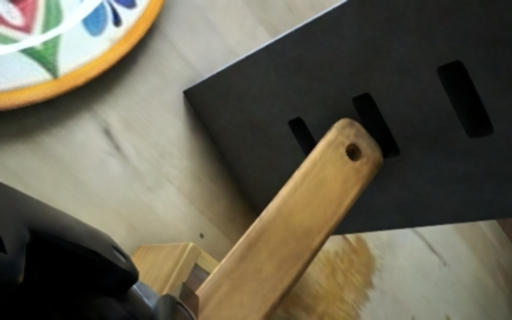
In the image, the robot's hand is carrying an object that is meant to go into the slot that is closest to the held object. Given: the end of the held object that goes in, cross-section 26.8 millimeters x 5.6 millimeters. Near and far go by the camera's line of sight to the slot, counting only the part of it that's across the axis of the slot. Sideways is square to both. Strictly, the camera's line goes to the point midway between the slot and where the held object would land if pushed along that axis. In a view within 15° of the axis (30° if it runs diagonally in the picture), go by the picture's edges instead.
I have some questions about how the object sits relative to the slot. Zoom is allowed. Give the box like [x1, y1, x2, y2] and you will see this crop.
[180, 40, 460, 320]
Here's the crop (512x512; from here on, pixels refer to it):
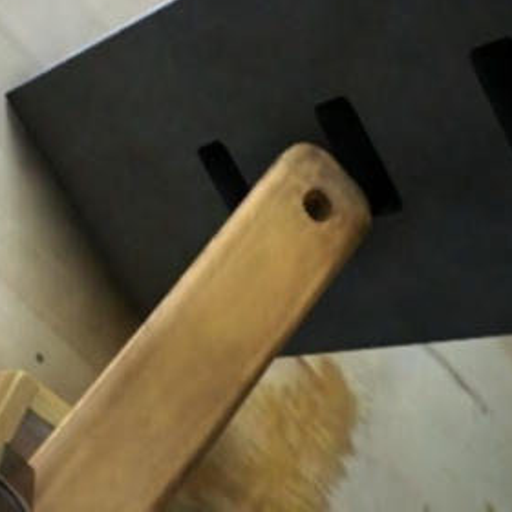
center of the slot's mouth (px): [358, 158]
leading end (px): [337, 175]
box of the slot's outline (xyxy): [310, 94, 407, 218]
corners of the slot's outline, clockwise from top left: [310, 107], [346, 94], [407, 210], [369, 218]
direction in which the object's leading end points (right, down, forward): [0.55, -0.55, 0.63]
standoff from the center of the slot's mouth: 0.0093 m
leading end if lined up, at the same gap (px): [340, 176]
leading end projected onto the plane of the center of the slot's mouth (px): [355, 157]
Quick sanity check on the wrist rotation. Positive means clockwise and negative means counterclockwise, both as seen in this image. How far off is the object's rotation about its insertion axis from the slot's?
-15°
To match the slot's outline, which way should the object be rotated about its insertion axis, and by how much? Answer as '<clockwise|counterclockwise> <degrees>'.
clockwise 15
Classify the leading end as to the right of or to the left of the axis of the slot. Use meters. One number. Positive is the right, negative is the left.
-0.0006
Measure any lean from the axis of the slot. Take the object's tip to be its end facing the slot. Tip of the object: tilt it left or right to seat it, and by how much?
Right by 4°
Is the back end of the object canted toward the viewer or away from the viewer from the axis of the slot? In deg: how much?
0 deg
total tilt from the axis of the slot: 4 deg
